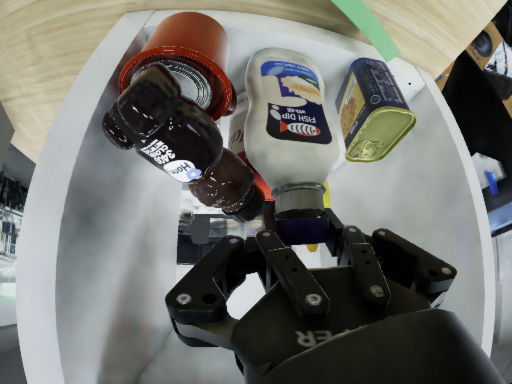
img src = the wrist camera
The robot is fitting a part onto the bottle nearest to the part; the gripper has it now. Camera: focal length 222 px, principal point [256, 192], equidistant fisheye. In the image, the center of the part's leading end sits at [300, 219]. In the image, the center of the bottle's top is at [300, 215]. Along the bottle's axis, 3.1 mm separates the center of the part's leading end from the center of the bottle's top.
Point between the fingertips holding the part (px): [296, 219]
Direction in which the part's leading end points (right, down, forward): [-0.02, -0.98, 0.18]
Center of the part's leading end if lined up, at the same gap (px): [300, 219]
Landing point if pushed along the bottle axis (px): [299, 215]
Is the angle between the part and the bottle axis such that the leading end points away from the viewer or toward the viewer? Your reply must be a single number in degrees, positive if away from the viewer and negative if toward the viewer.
-9
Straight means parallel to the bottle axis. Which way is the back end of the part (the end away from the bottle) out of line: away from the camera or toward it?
Away from the camera
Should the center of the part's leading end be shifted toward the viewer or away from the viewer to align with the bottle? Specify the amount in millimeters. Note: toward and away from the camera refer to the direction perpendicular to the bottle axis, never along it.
Hard to tell from this view: probably between 5.0 mm toward and 9.0 mm away. I'd look again from closer, or from another side.
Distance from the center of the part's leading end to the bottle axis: 0.5 mm
